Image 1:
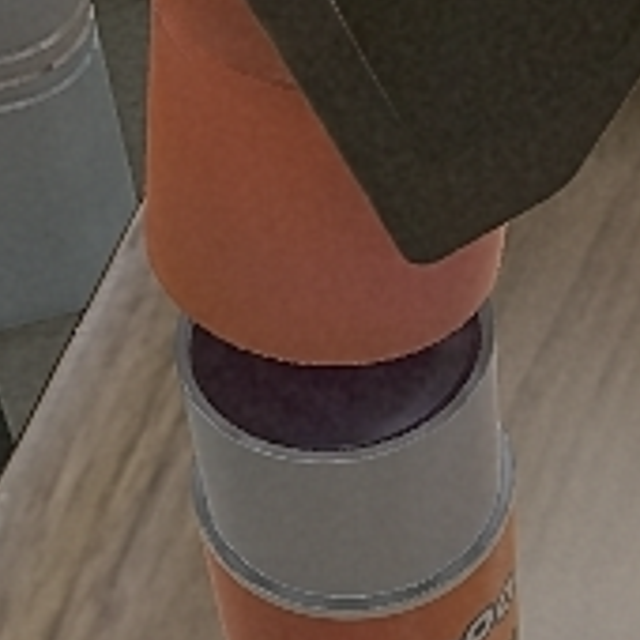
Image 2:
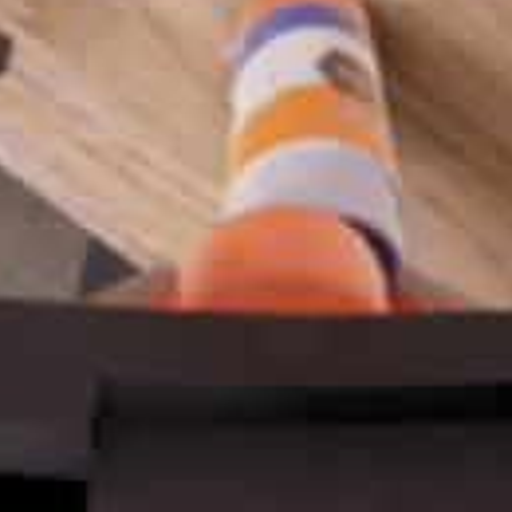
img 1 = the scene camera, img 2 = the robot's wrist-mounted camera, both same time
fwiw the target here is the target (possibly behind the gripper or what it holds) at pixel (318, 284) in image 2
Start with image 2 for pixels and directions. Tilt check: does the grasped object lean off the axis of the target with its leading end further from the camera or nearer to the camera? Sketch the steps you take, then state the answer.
If it were straight, the grasped object would be seen about 33° from end-on
It's seen about 23° from end-on
Its rear end leans 33 - 23 = 10° nearer to the camera, so its leading end points further from the camera
So: Further
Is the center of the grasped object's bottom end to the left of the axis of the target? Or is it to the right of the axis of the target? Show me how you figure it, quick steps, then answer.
Leading end at (282, 294), target at (318, 284)
Gap along the axis ≈ 5.0 mm
Pushed straight on, it lands at (282, 275)
Its miss has a component of 36.5 px to the left
Scale that way ≈ 7.36 px/mm
Offset = 36.5 / 7.36 = 5.0 mm
So: Left
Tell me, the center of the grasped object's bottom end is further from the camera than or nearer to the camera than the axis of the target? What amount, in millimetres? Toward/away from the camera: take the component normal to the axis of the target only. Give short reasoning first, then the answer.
Image 2: leading end at (282, 294), target at (318, 284)
Image 1: leading end at (321, 234), target at (332, 329)
Let g be the gap along the axis, d the offset away from image 2's camera, and s the offset to the right in image 2
s ≈ -5.0 mm
In image 2 it looks 1.1 mm out along the axis: 0.54 g + 0.84 d + 0.02 s = 1.1
In image 1 it looks 7.3 mm out along the axis: 0.63 g - 0.25 d - 0.73 s = 7.3
Solving: g = 5.1 mm, d = -1.8 mm
So: Nearer, 1.8 mm
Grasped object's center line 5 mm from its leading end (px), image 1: (326, 186)
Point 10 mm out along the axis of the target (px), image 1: (321, 243)
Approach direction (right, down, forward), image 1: [0.15, 0.65, 0.74]
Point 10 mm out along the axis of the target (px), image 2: (321, 324)
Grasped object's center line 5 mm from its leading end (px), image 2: (282, 309)
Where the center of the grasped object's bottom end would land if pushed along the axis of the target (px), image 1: (327, 277)
